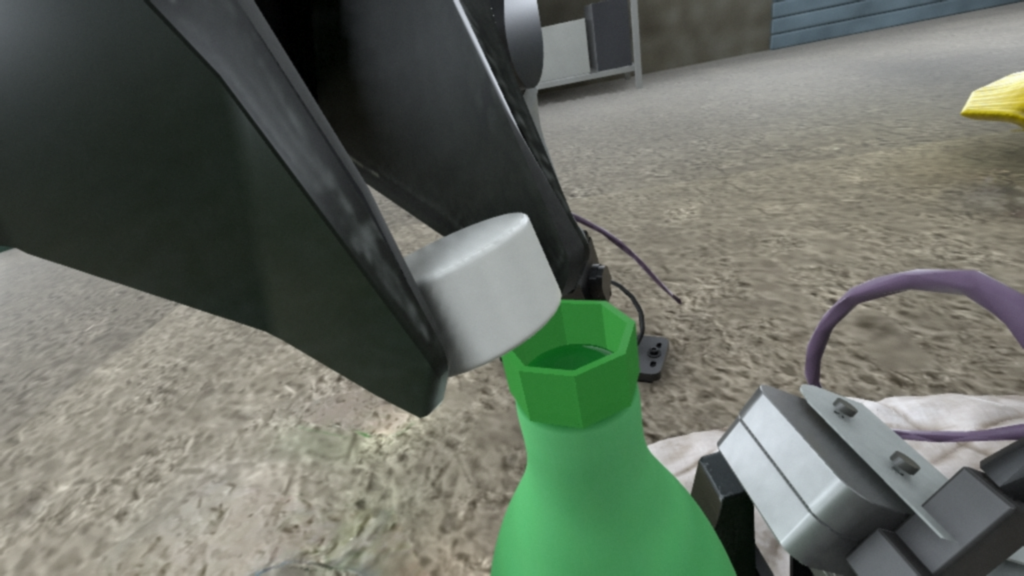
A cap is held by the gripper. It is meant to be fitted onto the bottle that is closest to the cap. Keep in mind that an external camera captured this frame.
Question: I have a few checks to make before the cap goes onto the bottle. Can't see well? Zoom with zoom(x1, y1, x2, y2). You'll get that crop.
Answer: zoom(160, 76, 660, 576)
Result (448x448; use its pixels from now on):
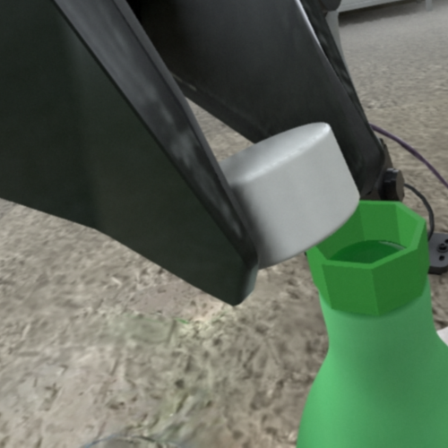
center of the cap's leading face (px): (287, 227)
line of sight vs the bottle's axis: 56.4°
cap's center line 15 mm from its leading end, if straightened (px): (268, 155)
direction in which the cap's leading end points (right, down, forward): [0.40, 0.87, 0.28]
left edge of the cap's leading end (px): (216, 258)
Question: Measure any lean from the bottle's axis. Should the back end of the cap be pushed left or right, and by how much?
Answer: Right, 12.3°
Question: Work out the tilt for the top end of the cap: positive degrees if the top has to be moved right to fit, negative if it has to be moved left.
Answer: +12.3°
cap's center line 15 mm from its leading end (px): (252, 156)
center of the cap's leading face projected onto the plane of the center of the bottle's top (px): (294, 252)
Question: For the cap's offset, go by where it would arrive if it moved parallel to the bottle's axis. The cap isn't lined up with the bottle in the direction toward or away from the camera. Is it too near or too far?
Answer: Too near
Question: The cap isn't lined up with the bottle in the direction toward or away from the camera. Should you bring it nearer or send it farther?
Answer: Farther
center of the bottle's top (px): (363, 230)
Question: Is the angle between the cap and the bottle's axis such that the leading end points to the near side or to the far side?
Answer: near side
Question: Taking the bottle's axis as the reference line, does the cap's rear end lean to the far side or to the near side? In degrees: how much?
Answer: far side, 10.3°
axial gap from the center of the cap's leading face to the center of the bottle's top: 5.9 mm
